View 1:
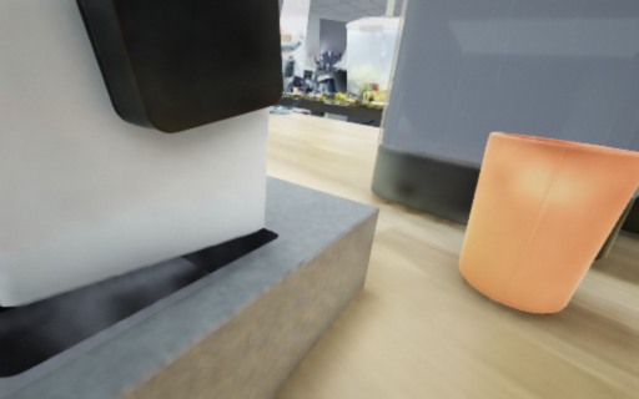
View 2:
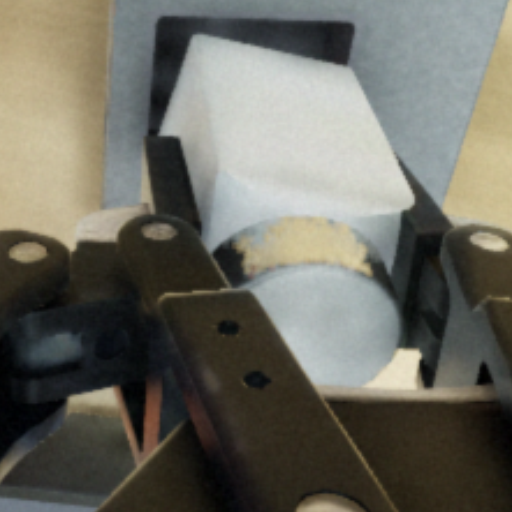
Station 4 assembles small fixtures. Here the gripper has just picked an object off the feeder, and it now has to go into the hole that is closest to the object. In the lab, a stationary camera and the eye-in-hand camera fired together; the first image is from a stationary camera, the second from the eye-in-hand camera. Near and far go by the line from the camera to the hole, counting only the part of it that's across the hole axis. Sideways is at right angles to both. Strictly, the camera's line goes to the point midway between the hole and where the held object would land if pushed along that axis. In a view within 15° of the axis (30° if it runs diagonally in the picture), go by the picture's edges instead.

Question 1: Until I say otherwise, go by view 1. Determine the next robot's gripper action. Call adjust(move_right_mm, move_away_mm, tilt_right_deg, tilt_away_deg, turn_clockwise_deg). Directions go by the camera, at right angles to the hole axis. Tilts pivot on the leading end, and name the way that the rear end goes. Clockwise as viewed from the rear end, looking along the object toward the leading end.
adjust(-1.9, -1.4, 1, 1, -12)

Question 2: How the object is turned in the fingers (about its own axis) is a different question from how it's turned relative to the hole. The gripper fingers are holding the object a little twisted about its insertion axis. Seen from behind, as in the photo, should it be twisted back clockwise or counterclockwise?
Counterclockwise
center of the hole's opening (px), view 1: (122, 236)
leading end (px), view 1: (133, 220)
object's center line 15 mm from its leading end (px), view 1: (123, 139)
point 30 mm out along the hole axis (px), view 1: (100, 51)
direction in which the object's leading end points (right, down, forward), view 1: [-0.11, 0.93, 0.34]
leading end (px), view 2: (246, 117)
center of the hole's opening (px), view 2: (244, 103)
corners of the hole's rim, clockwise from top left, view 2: (156, 15), (356, 22), (321, 180), (144, 175)
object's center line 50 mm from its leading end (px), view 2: (287, 276)
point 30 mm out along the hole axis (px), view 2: (265, 188)
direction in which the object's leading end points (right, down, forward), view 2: [0.02, -0.54, 0.84]
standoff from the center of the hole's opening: 2.2 mm
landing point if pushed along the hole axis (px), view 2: (245, 112)
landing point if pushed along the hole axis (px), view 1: (134, 231)
